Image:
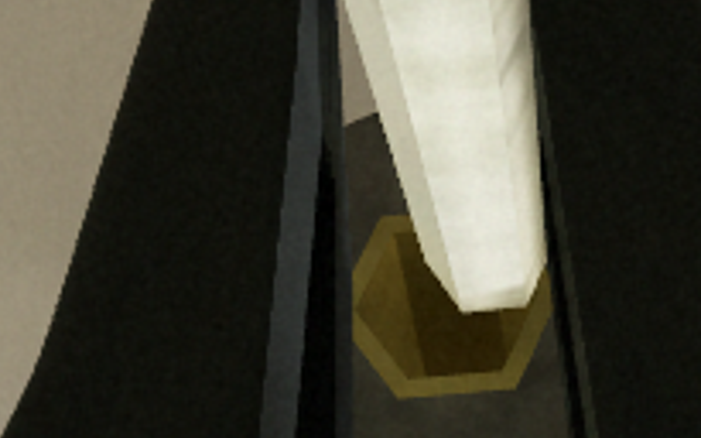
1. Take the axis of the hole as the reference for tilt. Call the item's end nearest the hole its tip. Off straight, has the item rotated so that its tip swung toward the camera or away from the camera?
Away from the camera
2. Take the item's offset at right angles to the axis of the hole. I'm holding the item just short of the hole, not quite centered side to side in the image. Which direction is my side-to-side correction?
Leftward.
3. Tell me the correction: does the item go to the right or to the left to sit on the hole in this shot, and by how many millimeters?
To the left, 3.7 millimeters
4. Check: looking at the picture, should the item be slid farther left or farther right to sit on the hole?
Farther left
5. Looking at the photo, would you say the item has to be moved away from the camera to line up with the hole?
No
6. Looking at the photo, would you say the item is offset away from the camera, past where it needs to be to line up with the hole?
Yes
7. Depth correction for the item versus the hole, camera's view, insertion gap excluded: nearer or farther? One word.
nearer
